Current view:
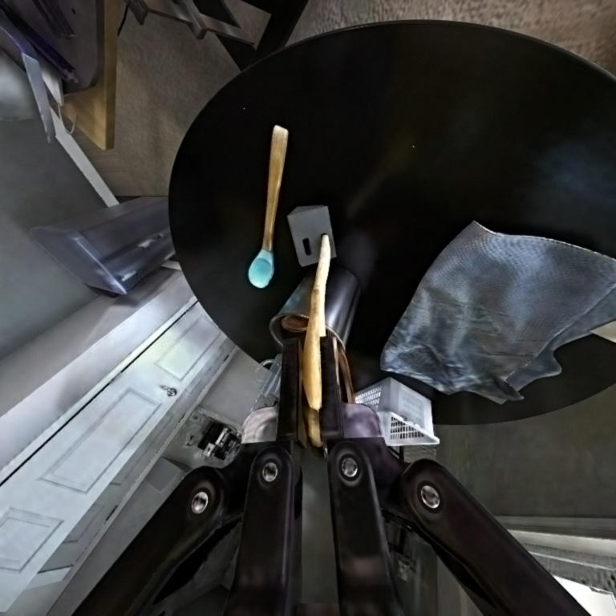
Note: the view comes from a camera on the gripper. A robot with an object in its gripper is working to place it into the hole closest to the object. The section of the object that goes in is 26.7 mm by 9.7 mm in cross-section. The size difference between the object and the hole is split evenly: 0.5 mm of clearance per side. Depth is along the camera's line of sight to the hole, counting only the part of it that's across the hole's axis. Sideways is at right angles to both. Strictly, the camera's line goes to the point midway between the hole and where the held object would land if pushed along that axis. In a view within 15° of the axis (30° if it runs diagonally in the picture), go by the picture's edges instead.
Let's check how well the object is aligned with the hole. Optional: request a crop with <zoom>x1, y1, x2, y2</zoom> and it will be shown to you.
<zoom>290, 190, 390, 290</zoom>
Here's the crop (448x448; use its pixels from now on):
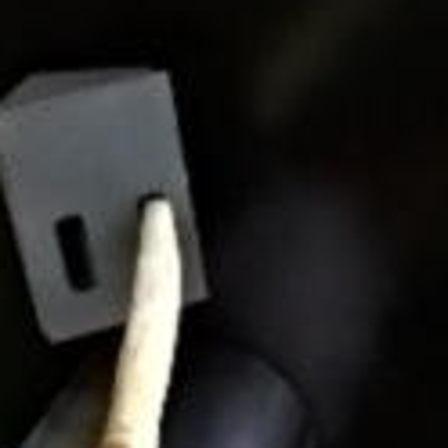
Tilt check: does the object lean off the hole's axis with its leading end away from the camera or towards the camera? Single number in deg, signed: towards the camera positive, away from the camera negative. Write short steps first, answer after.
Leading end at [162, 236]
50 mm back along its center line: [158, 274]
If it were straight, that would be at [202, 257]
The difference has a component of 28.8 px towards the camera
At about 3.07 px/mm, that's 28.8 / 3.07 = 9.4 mm
Its rear end leans asin(9.4 / 50) = 11° that way, so its leading end points away from the camera
So: -11
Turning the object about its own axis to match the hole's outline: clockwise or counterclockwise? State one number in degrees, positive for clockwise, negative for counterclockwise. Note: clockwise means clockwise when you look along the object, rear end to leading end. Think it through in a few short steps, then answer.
Across its leading end, its midline runs from [150, 238] to [174, 233]
Matched to the hole, that would run from [150, 238] to [174, 233]
So it's rolled about 0°
So: 0
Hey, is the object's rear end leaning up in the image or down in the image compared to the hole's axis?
Down
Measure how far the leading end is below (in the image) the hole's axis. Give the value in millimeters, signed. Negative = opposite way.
+0.5
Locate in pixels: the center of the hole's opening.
[157, 232]
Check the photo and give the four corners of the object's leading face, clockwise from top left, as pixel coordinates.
[143, 201], [167, 196], [180, 269], [157, 274]
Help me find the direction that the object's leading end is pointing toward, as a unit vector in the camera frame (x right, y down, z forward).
[0.10, -0.51, 0.85]
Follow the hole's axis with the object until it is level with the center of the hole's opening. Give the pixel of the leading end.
[156, 232]
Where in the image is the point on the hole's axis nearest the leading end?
[163, 235]
